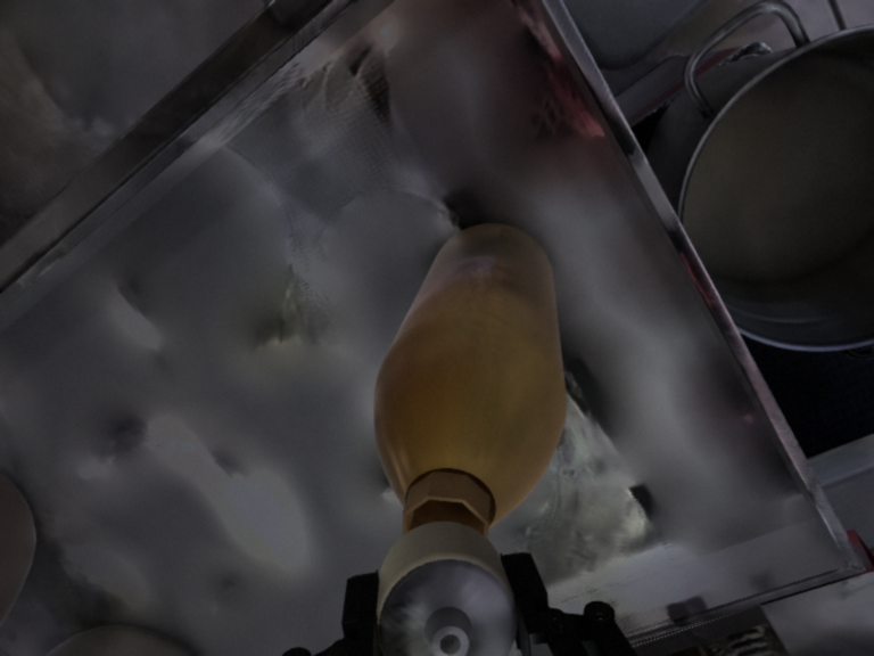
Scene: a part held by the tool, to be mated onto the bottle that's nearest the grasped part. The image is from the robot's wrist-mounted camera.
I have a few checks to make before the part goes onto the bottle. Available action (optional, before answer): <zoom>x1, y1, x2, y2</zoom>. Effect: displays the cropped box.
<zoom>300, 336, 620, 656</zoom>
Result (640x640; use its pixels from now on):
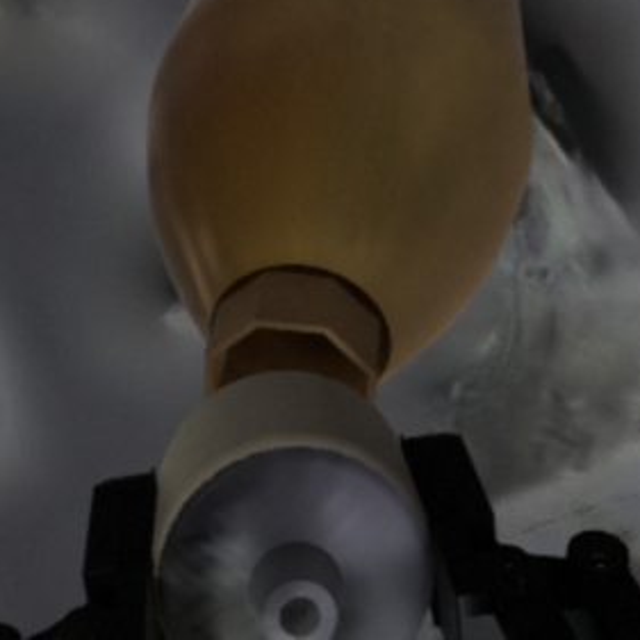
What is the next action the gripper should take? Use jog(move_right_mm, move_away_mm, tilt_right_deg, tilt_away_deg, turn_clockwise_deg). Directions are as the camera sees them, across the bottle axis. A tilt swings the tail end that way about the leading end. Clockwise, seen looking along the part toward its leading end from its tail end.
jog(-1.6, 6.4, -7, 23, 0)
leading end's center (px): [283, 490]
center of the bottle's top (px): [289, 392]
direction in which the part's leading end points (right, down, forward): [-0.05, -0.03, 1.00]
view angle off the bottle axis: 43°
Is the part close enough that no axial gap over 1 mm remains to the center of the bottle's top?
no
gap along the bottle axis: 26.5 mm
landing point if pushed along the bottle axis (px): [303, 365]
